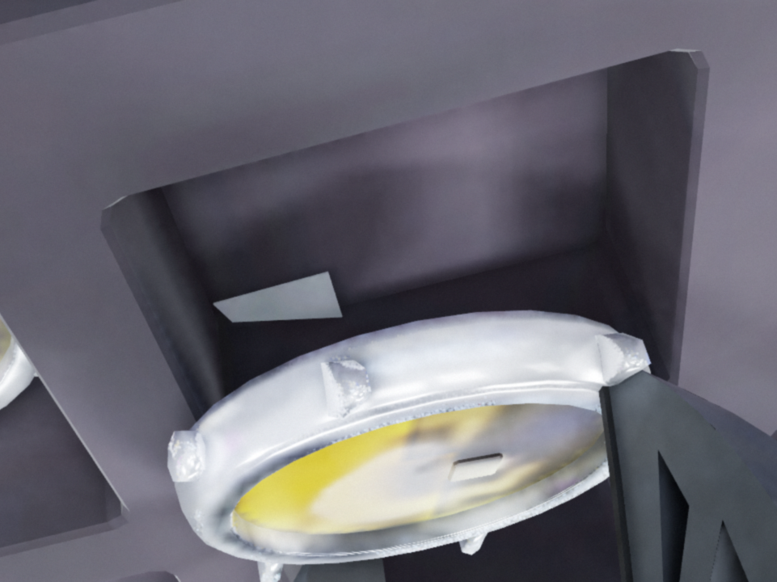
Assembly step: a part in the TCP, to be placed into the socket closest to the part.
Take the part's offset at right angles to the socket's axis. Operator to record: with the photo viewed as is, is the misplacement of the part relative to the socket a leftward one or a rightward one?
Leftward
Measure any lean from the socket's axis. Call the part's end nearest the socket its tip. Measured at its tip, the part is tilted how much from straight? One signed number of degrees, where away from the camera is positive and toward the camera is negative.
-11°
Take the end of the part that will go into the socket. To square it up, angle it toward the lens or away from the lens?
Away from the lens
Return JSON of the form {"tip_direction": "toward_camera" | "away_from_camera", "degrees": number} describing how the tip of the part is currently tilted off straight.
{"tip_direction": "toward_camera", "degrees": 11}
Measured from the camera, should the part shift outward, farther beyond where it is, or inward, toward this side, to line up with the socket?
Inward
